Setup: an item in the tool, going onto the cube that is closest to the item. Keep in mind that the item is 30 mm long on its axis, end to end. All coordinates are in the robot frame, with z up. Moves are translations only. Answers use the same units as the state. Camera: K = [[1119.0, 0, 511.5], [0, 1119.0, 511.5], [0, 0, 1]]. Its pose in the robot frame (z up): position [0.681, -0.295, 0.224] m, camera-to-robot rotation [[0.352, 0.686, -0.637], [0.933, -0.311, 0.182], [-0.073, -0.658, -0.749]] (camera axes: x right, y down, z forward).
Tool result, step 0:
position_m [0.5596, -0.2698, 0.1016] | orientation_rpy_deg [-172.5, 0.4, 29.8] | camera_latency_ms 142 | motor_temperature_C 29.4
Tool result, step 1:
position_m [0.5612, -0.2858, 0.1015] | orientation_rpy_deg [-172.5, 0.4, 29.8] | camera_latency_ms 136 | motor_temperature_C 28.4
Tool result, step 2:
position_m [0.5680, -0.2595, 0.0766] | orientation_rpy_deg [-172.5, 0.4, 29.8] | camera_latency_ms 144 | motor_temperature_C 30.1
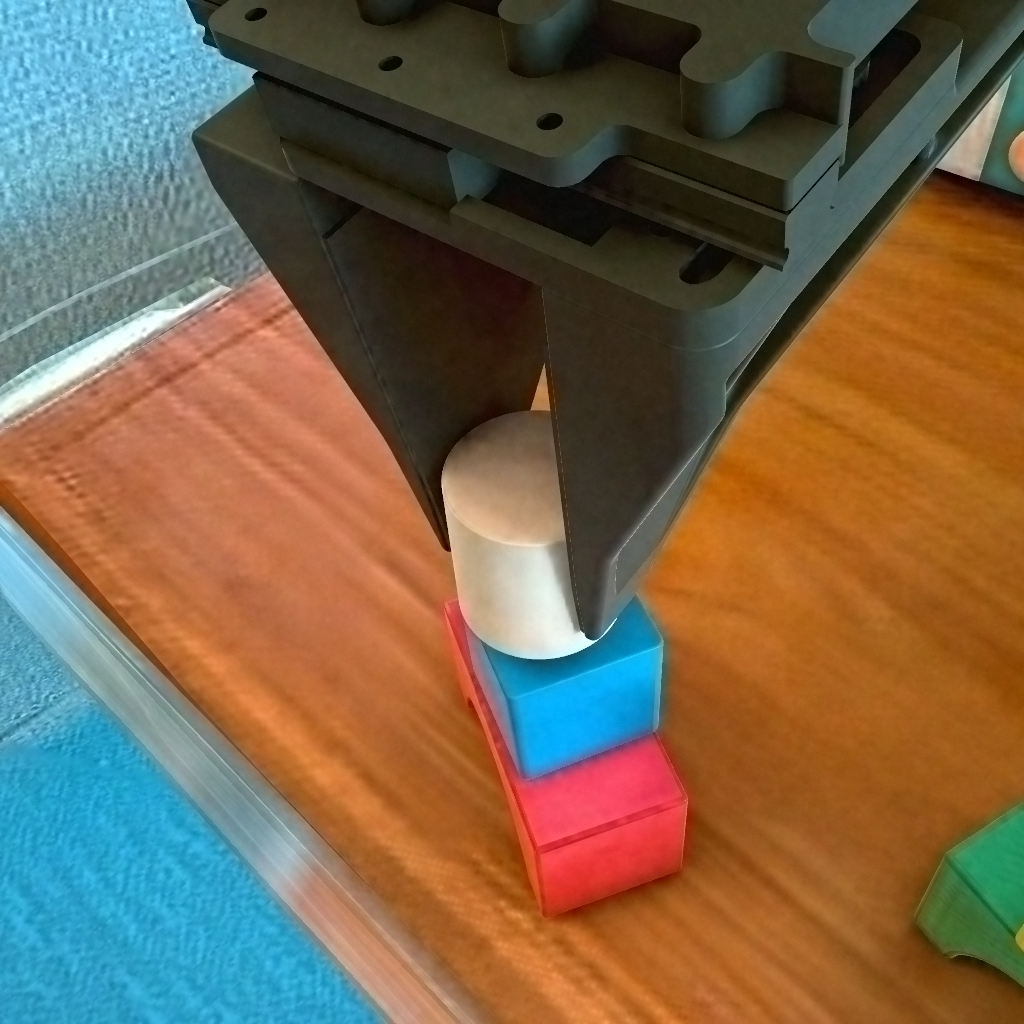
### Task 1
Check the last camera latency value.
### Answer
144 ms
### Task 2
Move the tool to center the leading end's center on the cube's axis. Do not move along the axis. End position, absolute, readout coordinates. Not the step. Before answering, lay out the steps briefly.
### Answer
Now at [0.5680, -0.2595, 0.0766]
Move by [-0.0012, 0.0030, 0.0000]
x: 0.5680 - 0.0012 = 0.5668
y: -0.2595 + 0.0030 = -0.2565
z: 0.0766 + 0.0000 = 0.0766
Answer: [0.5668, -0.2565, 0.0766]
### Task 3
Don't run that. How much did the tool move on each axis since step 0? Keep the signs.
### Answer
[0.0084, 0.0103, -0.0250]
